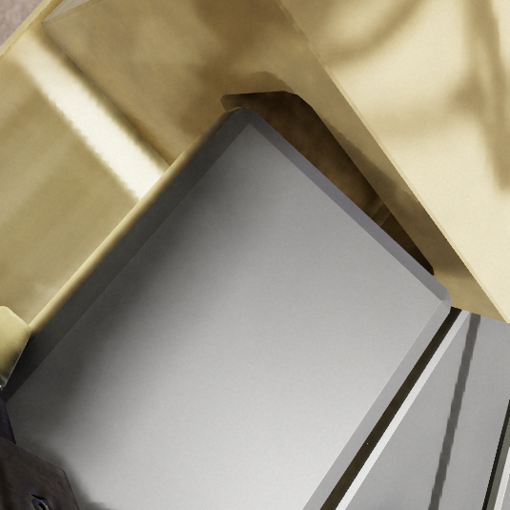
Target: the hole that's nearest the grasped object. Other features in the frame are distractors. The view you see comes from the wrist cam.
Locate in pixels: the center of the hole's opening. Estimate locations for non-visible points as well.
(325, 186)
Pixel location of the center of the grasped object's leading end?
(320, 209)
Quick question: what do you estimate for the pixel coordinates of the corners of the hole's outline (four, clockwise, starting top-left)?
(213, 95), (298, 89), (442, 280), (344, 254)
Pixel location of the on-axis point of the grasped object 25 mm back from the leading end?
(257, 289)
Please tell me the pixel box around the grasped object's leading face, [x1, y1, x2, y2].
[202, 96, 461, 300]
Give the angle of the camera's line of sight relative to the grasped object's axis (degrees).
64 degrees
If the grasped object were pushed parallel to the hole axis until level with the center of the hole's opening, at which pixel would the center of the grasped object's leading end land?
(346, 175)
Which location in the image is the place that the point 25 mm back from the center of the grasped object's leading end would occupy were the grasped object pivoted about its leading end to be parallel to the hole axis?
(256, 291)
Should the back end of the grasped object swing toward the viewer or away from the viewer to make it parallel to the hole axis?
away
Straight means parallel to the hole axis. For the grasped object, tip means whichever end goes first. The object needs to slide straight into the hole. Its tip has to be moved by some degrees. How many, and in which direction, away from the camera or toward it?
4 degrees, toward the camera.
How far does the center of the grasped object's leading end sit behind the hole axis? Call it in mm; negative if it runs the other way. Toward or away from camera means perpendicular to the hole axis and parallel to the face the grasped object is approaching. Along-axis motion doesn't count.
-12.4
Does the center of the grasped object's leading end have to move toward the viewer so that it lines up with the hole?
no
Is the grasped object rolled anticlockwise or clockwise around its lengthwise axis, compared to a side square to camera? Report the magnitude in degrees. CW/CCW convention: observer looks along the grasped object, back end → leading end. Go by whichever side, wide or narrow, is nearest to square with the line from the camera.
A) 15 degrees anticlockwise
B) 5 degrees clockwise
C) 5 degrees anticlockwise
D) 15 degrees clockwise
D
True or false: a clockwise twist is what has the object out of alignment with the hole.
False
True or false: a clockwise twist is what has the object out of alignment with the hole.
False
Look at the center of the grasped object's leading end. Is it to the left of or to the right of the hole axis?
right
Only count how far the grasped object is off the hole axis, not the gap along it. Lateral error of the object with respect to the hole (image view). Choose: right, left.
Right
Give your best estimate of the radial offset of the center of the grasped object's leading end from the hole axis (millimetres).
12.7 mm
